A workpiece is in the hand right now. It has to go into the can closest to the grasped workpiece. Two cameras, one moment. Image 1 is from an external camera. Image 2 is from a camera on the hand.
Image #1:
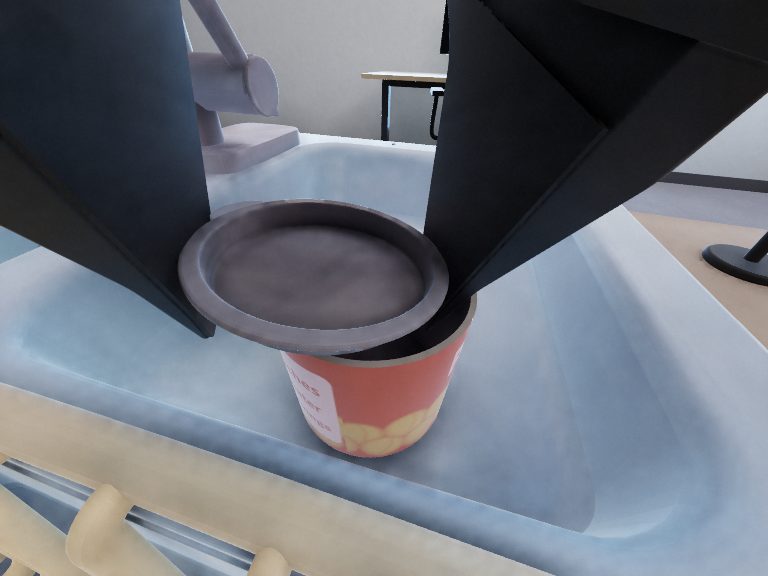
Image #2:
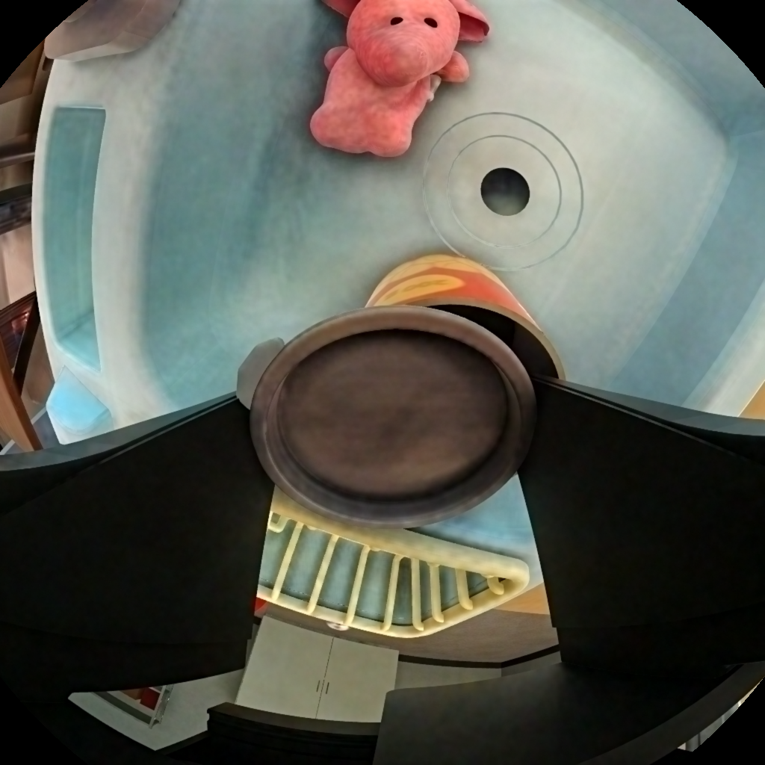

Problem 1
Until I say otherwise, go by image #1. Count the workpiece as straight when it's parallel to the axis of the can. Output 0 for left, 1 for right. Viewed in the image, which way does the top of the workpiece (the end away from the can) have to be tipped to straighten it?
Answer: 0
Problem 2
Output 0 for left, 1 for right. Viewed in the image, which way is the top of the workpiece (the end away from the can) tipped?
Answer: 1
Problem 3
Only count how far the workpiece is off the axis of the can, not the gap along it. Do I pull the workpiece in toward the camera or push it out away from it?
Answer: Push it out away from the camera, 1 mm.
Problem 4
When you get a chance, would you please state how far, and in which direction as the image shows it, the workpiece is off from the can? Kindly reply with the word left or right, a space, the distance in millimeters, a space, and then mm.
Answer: left 13 mm
